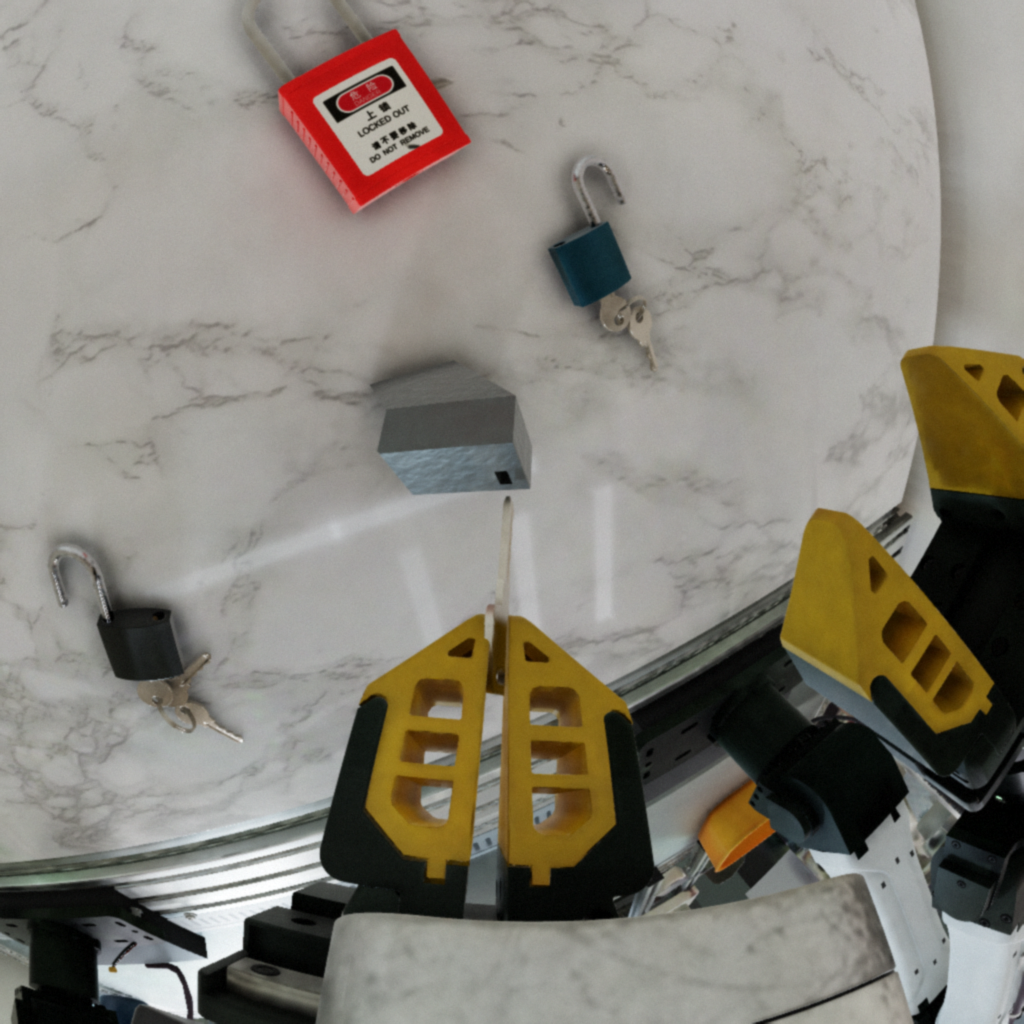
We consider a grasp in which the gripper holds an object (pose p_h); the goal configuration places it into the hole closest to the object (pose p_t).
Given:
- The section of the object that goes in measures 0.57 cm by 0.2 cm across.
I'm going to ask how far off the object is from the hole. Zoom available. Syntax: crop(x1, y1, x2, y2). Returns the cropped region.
crop(420, 460, 580, 620)
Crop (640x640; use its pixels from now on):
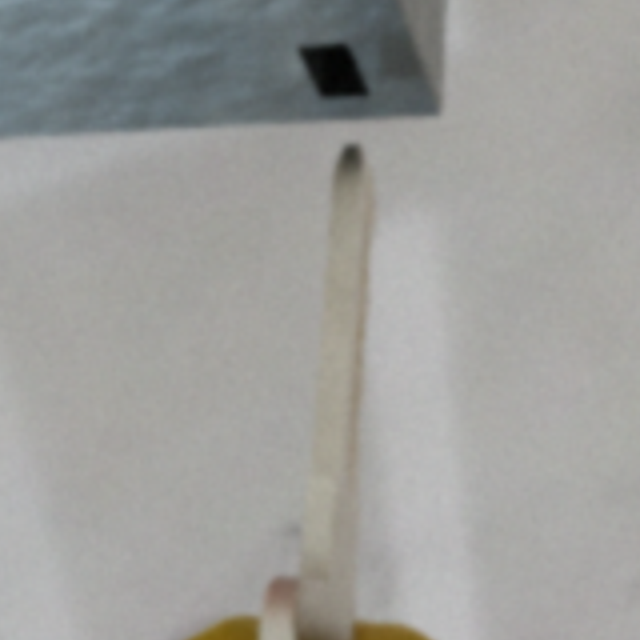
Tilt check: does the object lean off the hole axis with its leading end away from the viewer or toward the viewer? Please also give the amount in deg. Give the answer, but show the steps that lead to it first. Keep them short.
If it were straight, the object would be seen about 63° from end-on
It's seen about 66° from end-on
Its tail end leans 66 - 63 = 3° away from the viewer, so its leading end points toward the viewer
Final answer: 3° toward
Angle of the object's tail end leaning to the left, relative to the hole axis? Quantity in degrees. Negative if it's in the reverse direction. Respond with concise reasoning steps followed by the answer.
Leading end at x=356, y=154
30 mm back along its center line: x=326, y=588
If it were straight, that would be at x=329, y=583
The difference has a component of 2.7 px to the left
At about 15.89 px/mm, that's 2.7 / 15.89 = 0.2 mm
Its tail end leans asin(0.2 / 30) = 0° that way
Final answer: 0
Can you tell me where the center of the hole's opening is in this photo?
x=333, y=71
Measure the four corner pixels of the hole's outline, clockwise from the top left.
x=295, y=46, x=347, y=43, x=370, y=95, x=320, y=98
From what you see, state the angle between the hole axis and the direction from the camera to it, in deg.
61
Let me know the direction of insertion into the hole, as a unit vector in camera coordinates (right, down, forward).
[0.05, -0.90, 0.42]
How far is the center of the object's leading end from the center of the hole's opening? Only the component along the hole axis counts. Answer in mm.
5.0 mm
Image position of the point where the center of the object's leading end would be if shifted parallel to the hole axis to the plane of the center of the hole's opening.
x=360, y=90
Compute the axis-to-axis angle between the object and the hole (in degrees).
3
